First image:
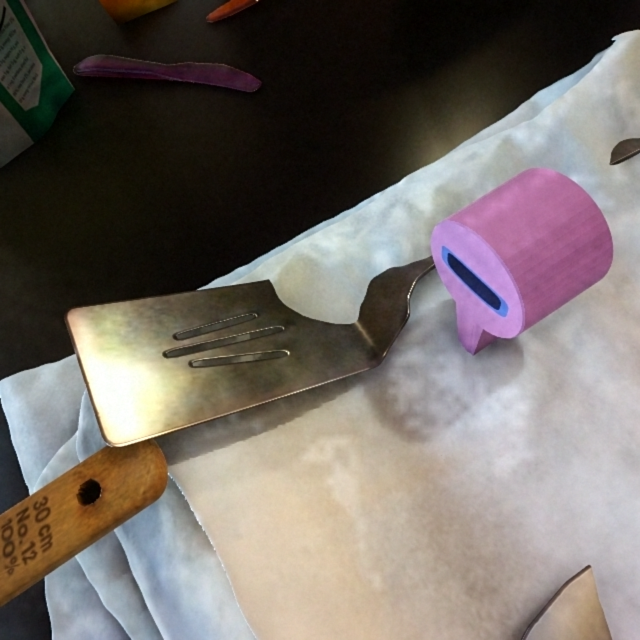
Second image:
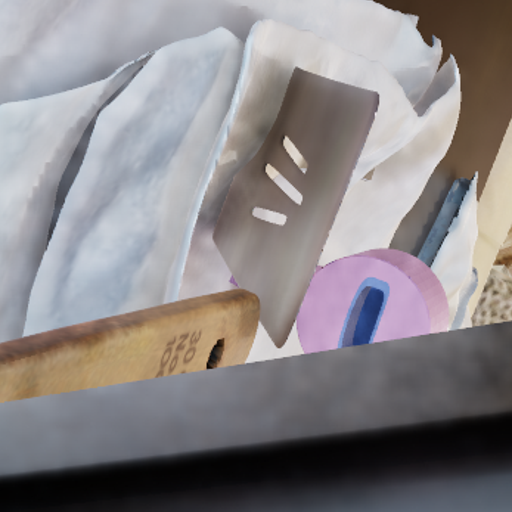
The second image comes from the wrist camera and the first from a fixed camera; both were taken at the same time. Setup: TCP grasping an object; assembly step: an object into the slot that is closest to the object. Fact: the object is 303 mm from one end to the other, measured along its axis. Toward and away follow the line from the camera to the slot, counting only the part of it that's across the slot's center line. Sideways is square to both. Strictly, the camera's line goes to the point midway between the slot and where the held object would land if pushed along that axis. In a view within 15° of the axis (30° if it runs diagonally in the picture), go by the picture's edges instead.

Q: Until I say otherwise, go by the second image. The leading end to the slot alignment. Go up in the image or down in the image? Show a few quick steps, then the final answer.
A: Leading end at [239, 336], slot at [361, 323]
Gap along the axis ≈ 102.6 mm
Pushed straight in, it lands at [360, 287]
Its miss has a component of 33.0 px up in the image
Scale that way ≈ 3.5 px/mm
Offset = 33.0 / 3.5 = 9.4 mm
Answer: down
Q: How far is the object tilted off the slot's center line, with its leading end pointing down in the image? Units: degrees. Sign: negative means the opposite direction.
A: 1
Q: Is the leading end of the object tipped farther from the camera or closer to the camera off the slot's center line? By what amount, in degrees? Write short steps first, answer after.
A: Leading end at [239, 336]
50 mm back along its center line: [130, 374]
If it were straight, that would be at [138, 377]
The difference has a component of 6.2 px farther from the camera
At about 5.28 px/mm, that's 6.2 / 5.28 = 1.2 mm
Its rear end leans asin(1.2 / 50) = 1° that way, so its leading end points closer to the camera
Answer: 1° closer
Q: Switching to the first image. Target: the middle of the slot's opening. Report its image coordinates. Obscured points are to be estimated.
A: [472, 281]
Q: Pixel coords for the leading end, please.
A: [159, 454]
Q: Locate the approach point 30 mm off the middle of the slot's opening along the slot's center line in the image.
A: [388, 335]
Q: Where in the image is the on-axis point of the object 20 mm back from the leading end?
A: [97, 495]
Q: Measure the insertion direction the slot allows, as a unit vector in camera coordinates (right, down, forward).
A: [0.84, -0.53, 0.13]
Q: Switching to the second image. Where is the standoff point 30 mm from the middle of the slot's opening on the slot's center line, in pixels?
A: [333, 338]
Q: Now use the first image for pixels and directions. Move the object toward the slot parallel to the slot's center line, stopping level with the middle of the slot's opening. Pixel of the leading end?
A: [450, 269]
